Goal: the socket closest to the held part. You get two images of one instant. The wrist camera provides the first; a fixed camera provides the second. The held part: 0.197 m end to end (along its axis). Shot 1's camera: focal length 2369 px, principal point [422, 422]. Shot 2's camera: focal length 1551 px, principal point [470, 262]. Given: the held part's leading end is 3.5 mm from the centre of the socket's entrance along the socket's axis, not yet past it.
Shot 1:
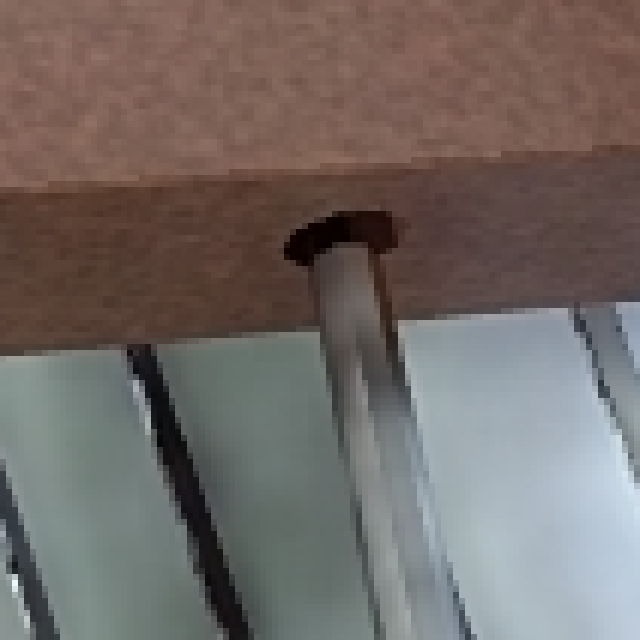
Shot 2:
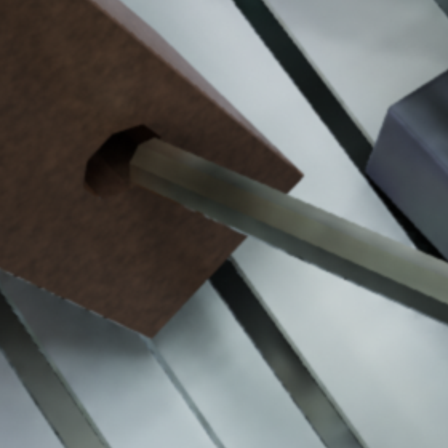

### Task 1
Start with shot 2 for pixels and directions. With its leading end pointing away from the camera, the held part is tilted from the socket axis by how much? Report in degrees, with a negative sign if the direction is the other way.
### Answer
+9
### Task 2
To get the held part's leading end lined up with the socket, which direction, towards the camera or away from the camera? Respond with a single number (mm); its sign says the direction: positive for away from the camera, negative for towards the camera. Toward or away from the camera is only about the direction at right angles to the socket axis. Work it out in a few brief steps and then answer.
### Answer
Shot 2: leading end at [148, 163], socket at [122, 162]
Shot 1: leading end at [345, 268], socket at [345, 240]
Let g be the gap along the axis, d the offset away from shot 2's camera, and s the offset to the right in shot 2
s ≈ 2.0 mm
In shot 2 it looks 2.0 mm out along the axis: 0.82 g + 0.57 d = 2.0
In shot 1 it looks -0.5 mm across the axis (right is positive): 0.9 d + 0.43 s = -0.5
Solving: g = 3.5 mm, d = -1.5 mm
Answer: +1.5
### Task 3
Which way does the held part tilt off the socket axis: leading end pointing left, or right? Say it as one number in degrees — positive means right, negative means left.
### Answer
-17
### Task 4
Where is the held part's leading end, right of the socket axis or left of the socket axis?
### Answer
Right
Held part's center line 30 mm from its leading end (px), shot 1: [407, 574]
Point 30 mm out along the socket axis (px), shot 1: [422, 592]
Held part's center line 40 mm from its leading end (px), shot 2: [433, 288]
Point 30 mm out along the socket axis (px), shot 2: [286, 333]
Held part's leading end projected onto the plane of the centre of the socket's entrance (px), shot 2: [129, 144]
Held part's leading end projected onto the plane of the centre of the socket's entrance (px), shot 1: [336, 228]
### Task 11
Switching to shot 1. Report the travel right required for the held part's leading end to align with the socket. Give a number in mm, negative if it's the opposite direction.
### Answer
+0.5
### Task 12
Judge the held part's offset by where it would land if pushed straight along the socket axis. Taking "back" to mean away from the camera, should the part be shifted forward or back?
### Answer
back
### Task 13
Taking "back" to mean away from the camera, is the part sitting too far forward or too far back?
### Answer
too far forward
